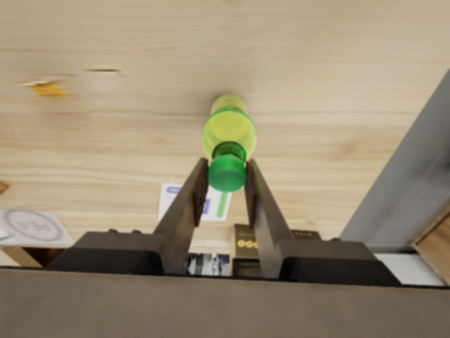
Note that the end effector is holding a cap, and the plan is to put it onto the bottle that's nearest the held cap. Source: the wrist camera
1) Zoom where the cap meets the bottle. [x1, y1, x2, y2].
[170, 120, 270, 220]
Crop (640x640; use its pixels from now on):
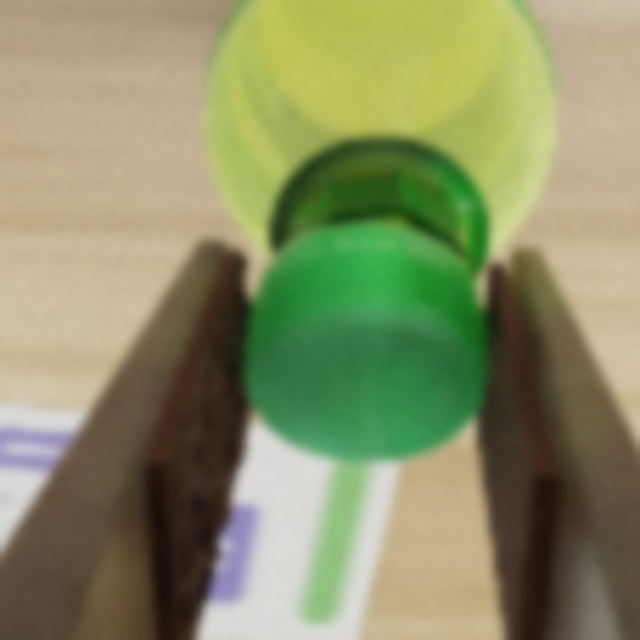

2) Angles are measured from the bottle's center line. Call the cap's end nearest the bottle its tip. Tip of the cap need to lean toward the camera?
No

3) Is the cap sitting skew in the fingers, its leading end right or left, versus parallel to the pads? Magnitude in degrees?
Left, 1 deg

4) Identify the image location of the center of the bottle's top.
[379, 287]

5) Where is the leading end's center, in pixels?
[366, 307]

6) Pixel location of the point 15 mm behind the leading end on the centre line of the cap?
[364, 395]

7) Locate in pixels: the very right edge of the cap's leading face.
[479, 308]

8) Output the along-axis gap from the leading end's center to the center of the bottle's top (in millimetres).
5.5 mm

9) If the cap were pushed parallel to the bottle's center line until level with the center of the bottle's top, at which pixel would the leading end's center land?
[367, 286]
